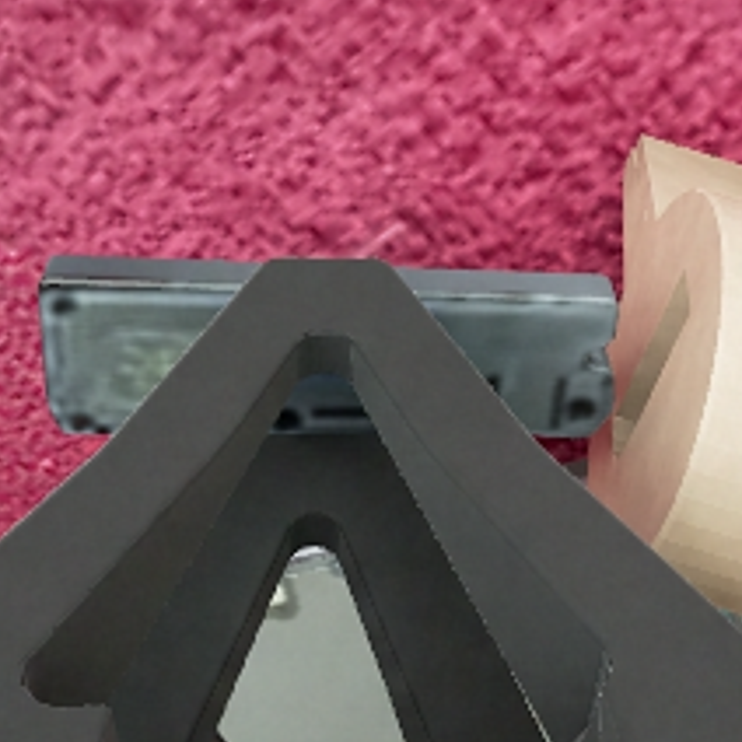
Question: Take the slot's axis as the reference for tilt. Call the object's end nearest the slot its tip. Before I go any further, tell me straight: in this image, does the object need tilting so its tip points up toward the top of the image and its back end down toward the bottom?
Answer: No
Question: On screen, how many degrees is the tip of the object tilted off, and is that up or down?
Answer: 15°, up
